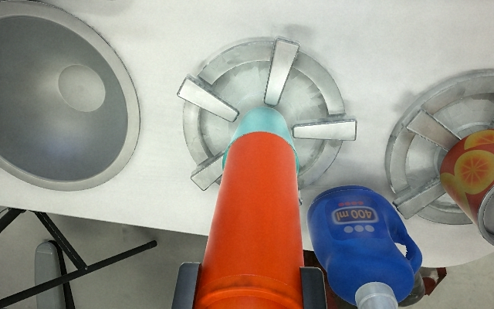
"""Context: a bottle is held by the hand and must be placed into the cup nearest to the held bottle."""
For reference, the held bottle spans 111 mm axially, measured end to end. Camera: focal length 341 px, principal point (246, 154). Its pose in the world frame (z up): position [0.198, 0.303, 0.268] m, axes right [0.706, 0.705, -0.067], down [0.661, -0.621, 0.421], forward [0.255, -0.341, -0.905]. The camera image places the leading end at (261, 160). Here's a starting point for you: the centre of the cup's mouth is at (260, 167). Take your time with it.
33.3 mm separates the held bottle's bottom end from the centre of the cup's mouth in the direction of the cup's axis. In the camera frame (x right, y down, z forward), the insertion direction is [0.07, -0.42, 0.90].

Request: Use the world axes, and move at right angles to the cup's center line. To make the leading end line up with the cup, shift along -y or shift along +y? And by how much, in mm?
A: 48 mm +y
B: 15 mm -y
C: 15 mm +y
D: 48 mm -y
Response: B
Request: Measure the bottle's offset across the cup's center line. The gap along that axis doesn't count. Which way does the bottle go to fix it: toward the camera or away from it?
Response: Away from the camera, 21 mm.
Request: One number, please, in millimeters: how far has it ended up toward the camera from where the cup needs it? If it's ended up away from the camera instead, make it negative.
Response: +21 mm
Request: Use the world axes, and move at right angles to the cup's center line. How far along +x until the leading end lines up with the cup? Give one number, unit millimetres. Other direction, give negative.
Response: 14
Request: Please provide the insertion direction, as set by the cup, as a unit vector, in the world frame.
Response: [0.00, 0.00, -1.00]
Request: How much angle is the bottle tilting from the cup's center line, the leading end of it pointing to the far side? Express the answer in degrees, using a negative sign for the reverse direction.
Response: -9
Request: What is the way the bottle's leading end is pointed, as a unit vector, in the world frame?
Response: [-0.10, 0.12, -0.99]
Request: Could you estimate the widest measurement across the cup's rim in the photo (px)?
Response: 74 px
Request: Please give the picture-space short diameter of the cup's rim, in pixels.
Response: 65 px
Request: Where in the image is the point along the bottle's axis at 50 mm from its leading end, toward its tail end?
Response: (255, 234)
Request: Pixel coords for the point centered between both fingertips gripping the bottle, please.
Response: (251, 275)
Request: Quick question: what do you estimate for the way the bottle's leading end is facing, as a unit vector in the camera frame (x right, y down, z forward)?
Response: [0.08, -0.56, 0.83]
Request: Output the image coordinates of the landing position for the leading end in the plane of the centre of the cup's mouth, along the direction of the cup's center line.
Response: (262, 136)
